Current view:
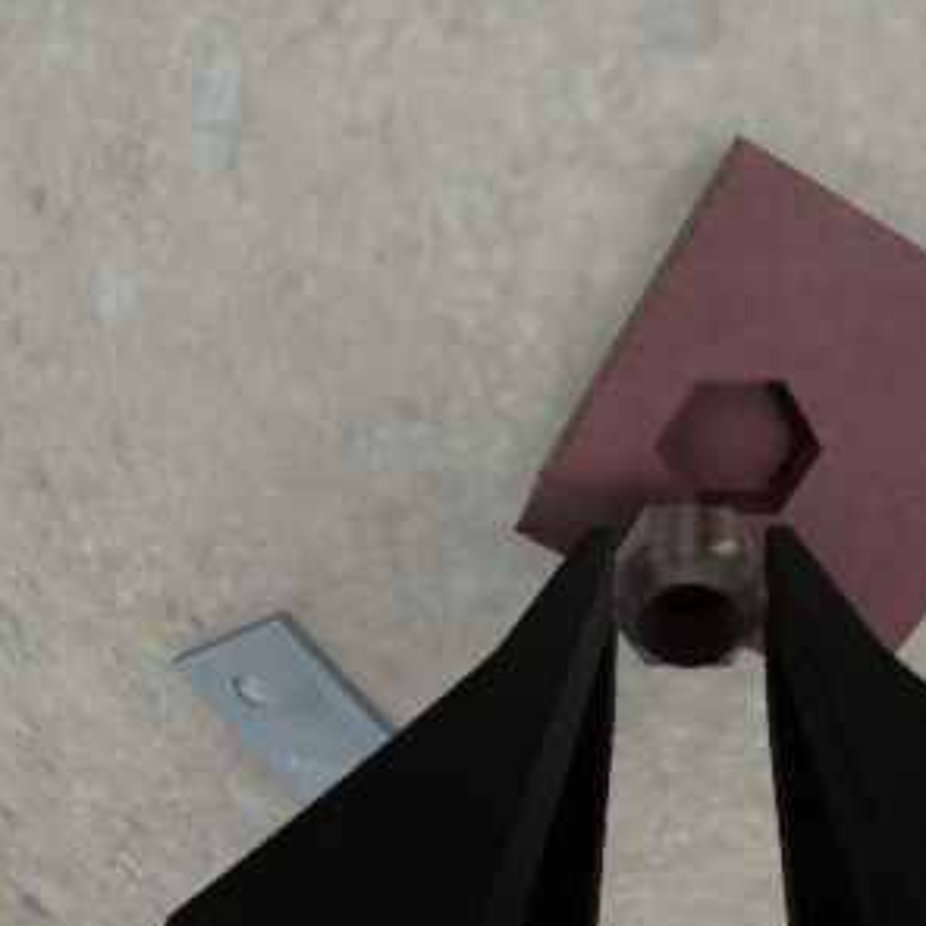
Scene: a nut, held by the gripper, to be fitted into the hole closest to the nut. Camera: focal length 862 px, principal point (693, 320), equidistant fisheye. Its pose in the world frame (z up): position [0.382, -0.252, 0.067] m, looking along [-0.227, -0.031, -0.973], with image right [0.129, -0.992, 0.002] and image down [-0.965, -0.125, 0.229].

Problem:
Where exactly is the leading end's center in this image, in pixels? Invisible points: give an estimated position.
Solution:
(688, 563)
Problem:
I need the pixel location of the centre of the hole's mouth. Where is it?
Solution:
(738, 448)
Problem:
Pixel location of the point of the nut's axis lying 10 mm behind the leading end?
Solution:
(688, 602)
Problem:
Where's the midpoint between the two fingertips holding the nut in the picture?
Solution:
(690, 560)
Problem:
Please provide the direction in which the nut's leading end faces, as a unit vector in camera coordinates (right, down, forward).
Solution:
[-0.01, -0.25, 0.97]
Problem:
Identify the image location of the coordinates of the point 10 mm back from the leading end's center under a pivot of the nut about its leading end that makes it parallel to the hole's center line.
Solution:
(688, 601)
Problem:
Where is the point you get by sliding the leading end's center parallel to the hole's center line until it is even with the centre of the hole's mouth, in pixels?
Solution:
(689, 491)
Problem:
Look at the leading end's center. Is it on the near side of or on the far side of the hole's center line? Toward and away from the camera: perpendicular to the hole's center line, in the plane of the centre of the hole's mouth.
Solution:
Far side
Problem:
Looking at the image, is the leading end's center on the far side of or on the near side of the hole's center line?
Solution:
Far side
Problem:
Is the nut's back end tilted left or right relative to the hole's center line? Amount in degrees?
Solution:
0 degrees
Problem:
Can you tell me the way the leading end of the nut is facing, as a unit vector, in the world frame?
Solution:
[0.02, 0.01, -1.00]
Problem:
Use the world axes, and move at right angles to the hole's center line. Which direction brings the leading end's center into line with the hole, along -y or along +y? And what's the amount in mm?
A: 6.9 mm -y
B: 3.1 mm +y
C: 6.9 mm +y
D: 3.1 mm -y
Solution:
A
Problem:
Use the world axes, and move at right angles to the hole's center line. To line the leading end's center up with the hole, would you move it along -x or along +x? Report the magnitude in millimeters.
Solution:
8.5 mm +x
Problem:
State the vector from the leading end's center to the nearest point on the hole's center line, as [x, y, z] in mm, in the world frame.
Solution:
[8.5, -6.9, 0.0]
